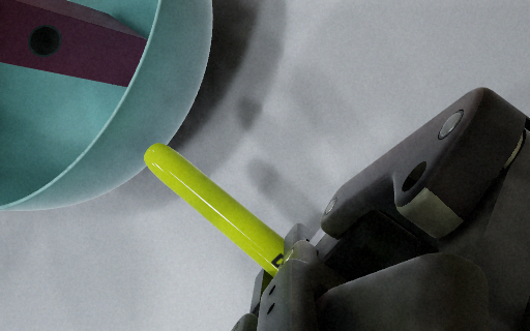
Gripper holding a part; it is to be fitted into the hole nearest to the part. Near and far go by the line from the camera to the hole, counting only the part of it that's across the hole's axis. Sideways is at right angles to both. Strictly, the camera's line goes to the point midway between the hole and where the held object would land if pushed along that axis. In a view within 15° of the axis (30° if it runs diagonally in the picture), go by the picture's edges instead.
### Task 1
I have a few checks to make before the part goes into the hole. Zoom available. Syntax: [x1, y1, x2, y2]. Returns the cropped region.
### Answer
[0, 0, 300, 300]
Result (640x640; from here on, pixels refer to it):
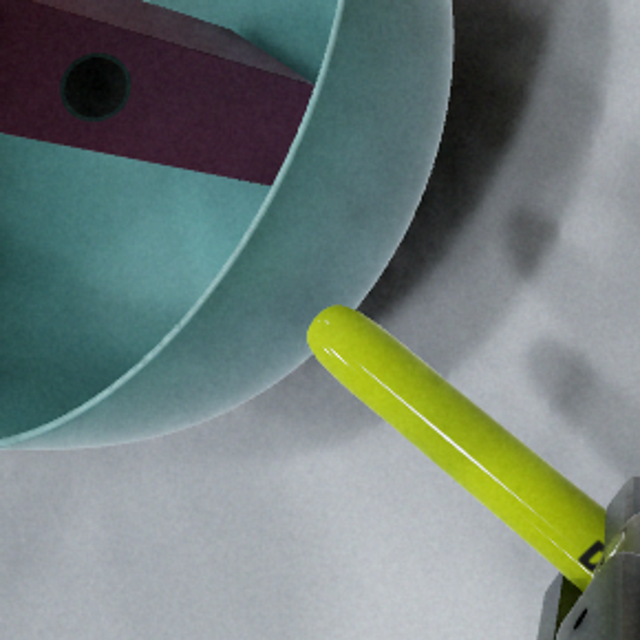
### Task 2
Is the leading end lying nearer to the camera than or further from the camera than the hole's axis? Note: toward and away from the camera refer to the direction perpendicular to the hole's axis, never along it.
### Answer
Further
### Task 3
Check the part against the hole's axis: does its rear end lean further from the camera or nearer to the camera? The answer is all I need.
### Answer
Further
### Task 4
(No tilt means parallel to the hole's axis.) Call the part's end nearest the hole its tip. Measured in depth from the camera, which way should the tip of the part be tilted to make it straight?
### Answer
Away from the camera
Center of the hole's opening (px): (96, 87)
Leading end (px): (323, 322)
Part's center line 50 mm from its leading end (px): (540, 502)
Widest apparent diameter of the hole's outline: 64 px
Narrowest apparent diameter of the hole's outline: 59 px
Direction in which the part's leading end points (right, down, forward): [-0.76, -0.58, 0.30]
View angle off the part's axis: 62.1 degrees
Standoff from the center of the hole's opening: 84.7 mm
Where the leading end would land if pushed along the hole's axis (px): (100, 130)
